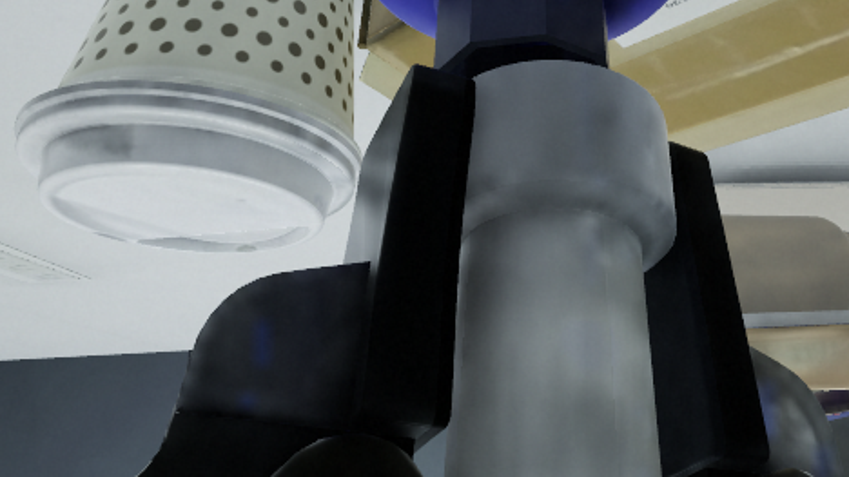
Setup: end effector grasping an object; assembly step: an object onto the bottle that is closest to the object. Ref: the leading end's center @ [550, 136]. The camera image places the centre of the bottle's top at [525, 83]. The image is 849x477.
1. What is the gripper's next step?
Tilt the object's tail end 11.5 degrees away from the camera, pivoting on its leading end. Move the object 3 mm left. Then push it straight on.
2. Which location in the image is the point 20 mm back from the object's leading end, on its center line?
[552, 288]
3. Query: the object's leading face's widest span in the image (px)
232
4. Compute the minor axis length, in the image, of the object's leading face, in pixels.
140
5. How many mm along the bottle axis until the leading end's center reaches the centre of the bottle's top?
8 mm
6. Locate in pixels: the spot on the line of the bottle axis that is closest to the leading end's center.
[525, 136]
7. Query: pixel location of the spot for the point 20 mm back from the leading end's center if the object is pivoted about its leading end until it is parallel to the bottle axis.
[554, 300]
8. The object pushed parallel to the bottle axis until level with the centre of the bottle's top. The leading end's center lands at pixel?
[548, 83]
